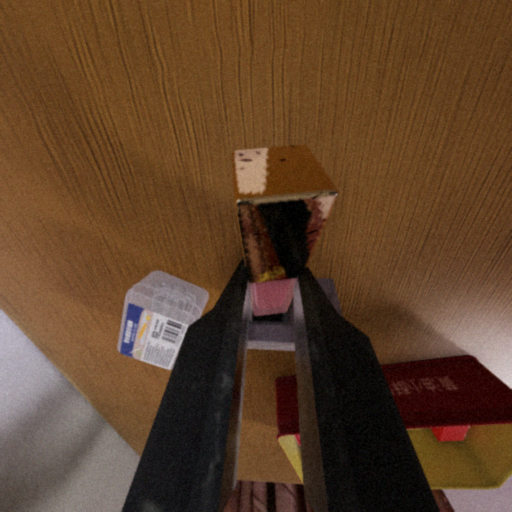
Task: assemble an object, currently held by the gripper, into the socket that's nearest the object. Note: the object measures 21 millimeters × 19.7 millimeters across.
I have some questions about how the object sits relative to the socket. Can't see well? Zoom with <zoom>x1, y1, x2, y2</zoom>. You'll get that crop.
<zoom>190, 190, 350, 350</zoom>
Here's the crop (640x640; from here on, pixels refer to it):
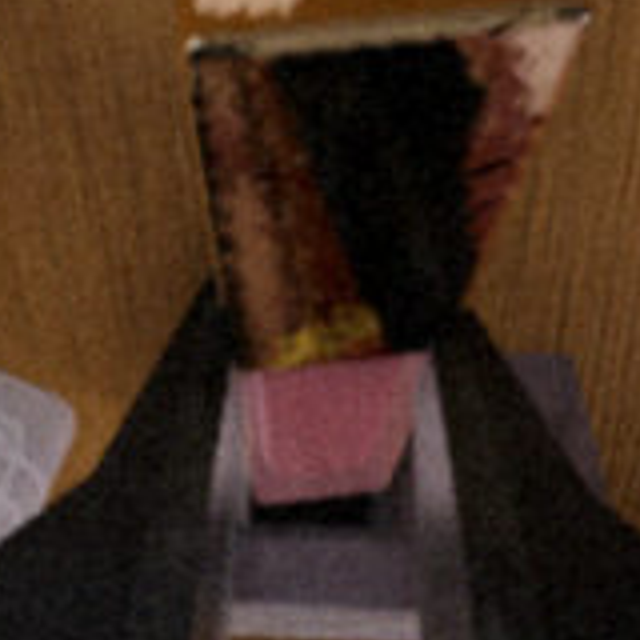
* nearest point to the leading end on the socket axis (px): (313, 431)

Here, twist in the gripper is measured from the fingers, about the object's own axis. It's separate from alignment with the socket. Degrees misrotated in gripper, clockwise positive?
-10°

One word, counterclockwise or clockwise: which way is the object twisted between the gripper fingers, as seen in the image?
counterclockwise

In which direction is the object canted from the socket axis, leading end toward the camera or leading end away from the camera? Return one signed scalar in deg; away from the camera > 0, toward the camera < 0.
1
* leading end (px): (311, 430)
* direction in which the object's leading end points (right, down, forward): [0.03, 0.57, 0.82]
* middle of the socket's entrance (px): (312, 445)
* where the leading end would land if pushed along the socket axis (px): (310, 445)

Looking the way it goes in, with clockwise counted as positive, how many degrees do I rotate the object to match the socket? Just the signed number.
+9
